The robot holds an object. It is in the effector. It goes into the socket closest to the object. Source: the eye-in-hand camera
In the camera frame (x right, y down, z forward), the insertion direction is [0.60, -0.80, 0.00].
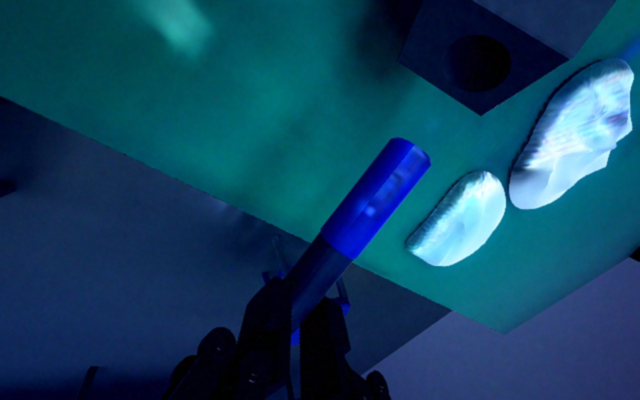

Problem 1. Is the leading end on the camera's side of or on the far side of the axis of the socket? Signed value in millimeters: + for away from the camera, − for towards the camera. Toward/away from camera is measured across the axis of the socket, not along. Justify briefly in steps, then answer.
Leading end at (411, 150), socket at (472, 66)
Gap along the axis ≈ 31.6 mm
Pushed straight in, it lands at (466, 77)
Its miss has a component of 12.2 px away from the camera
Scale that way ≈ 2.73 px/mm
Offset = 12.2 / 2.73 = 4.5 mm
=> 4.5
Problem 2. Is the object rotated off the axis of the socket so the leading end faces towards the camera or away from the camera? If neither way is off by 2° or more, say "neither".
towards
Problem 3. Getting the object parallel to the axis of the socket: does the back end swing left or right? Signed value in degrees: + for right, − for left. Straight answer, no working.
1
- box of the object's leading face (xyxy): [391, 135, 433, 163]
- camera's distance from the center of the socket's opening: 9.4 cm
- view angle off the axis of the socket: 46°
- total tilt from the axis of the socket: 10°
